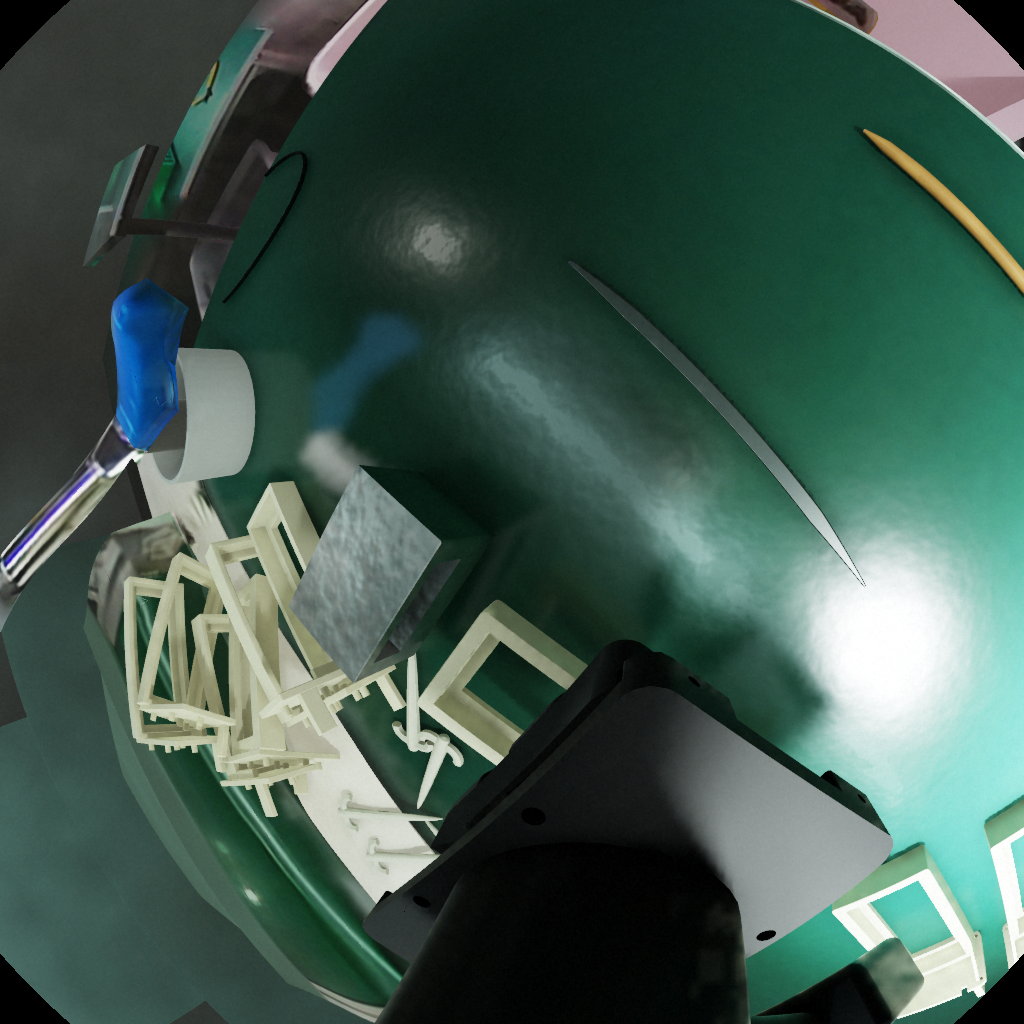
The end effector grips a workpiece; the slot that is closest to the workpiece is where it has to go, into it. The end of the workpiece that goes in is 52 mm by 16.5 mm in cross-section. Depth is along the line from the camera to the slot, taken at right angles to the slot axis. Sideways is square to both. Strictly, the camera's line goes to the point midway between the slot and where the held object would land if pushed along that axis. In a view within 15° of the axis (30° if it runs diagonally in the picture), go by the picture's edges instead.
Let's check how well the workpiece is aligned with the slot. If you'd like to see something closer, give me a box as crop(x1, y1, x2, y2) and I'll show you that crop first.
crop(310, 510, 560, 760)
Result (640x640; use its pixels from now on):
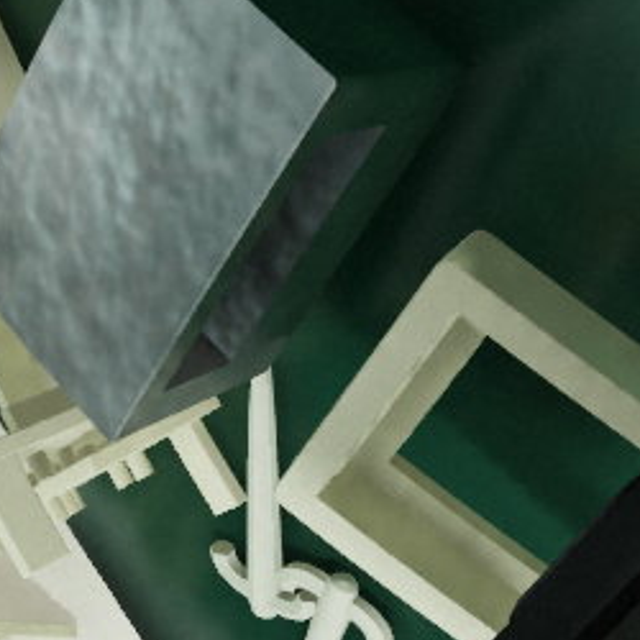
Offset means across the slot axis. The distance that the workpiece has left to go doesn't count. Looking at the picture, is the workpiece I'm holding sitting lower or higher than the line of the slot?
lower
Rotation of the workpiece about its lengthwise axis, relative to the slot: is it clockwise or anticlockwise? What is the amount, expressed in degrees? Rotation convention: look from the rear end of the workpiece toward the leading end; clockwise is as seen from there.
Clockwise, 1°
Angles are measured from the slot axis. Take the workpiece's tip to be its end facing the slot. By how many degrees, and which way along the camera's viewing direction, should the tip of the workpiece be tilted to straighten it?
7° away from the camera
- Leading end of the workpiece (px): (370, 364)
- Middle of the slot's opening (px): (270, 262)
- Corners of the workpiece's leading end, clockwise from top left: (442, 254), (478, 224), (312, 452), (268, 494)
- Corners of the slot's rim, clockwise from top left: (323, 137), (387, 124), (229, 363), (161, 392)
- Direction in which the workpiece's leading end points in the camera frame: [-0.79, -0.58, 0.17]
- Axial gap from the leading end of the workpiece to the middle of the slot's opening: 23 mm
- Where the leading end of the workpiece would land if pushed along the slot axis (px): (268, 266)
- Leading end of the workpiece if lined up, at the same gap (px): (373, 361)
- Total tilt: 8°
